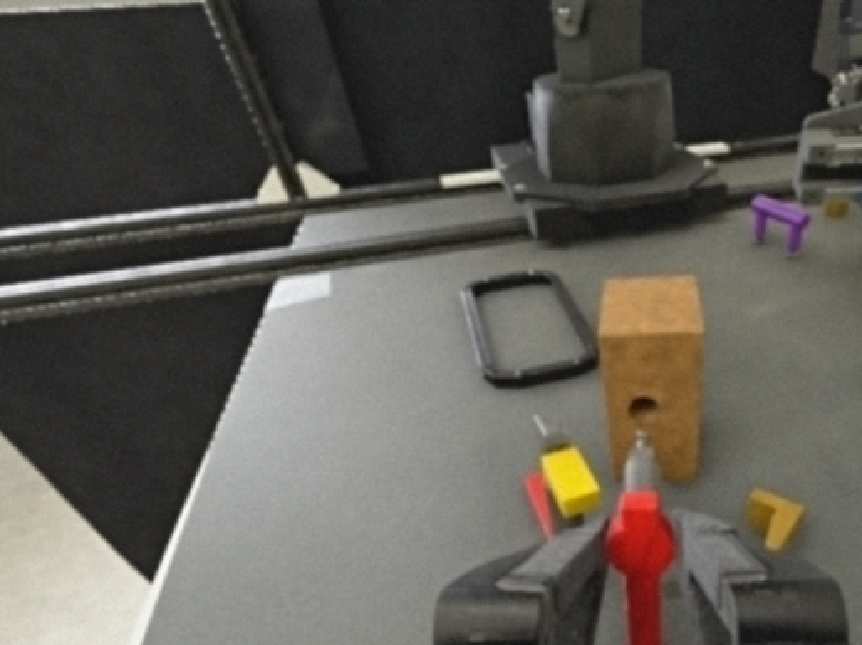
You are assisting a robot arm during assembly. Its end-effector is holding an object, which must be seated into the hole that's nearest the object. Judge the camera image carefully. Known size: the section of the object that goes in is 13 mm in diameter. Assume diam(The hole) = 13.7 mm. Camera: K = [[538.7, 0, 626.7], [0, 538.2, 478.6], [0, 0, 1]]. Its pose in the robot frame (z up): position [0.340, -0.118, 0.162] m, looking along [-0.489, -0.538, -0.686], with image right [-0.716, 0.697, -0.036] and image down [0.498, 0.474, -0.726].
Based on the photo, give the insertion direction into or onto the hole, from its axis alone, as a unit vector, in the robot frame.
[-0.71, -0.70, 0.00]

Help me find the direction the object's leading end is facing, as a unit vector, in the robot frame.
[-0.70, -0.68, -0.21]

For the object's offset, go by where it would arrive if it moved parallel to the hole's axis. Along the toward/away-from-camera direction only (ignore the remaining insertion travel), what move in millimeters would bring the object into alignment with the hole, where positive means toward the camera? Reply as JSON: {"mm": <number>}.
{"mm": 2.0}

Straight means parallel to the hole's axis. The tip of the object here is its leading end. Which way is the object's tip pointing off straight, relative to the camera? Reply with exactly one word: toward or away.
away

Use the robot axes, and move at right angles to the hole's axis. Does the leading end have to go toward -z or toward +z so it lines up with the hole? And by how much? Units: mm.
+z, 2.0 mm

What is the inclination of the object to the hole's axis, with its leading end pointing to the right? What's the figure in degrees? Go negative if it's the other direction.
0

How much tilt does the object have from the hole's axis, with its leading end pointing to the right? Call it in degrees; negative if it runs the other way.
0

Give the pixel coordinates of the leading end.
(642, 438)

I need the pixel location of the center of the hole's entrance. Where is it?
(643, 409)

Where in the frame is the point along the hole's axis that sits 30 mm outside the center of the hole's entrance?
(643, 455)

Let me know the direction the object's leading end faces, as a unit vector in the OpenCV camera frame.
[0.03, -0.52, 0.85]

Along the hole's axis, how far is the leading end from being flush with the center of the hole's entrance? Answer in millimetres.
17.2 mm

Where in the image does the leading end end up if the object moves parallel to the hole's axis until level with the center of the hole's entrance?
(642, 413)

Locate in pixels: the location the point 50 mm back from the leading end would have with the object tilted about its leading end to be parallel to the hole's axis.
(642, 530)

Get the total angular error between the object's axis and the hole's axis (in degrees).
12°
